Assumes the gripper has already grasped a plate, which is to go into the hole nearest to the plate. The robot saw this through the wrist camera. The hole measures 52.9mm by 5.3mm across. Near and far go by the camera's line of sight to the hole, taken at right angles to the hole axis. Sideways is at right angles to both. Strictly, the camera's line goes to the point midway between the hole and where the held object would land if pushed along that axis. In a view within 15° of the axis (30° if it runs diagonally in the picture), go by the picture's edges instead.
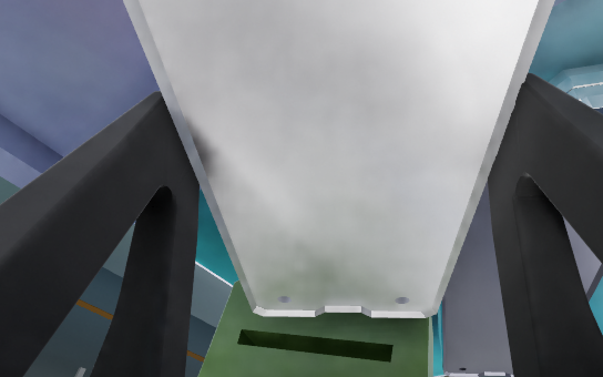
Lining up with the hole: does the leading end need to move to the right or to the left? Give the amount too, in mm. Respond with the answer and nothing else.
left, 14 mm

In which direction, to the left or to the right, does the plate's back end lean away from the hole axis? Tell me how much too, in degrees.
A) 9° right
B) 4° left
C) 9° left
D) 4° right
A

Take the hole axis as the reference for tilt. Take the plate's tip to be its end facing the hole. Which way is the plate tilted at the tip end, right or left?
Left

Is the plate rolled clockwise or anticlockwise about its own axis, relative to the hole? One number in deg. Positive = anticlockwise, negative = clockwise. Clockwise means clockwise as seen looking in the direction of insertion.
10

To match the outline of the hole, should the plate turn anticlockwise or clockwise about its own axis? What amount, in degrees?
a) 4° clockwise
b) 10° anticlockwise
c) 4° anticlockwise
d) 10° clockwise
d

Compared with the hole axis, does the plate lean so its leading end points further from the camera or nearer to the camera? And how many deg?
further, 6°

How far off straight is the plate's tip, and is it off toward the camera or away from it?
6°, away from the camera

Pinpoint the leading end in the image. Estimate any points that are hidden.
(343, 310)

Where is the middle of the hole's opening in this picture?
(310, 344)

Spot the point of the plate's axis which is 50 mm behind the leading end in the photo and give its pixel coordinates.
(339, 191)

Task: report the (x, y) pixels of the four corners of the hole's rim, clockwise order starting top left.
(241, 329), (393, 344), (391, 362), (236, 344)

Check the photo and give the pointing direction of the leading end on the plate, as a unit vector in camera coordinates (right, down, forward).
[0.07, 0.66, 0.75]

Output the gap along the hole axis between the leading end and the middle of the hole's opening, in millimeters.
17 mm

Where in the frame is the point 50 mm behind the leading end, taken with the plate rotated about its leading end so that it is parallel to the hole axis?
(291, 191)

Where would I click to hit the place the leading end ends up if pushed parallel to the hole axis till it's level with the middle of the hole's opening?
(353, 335)
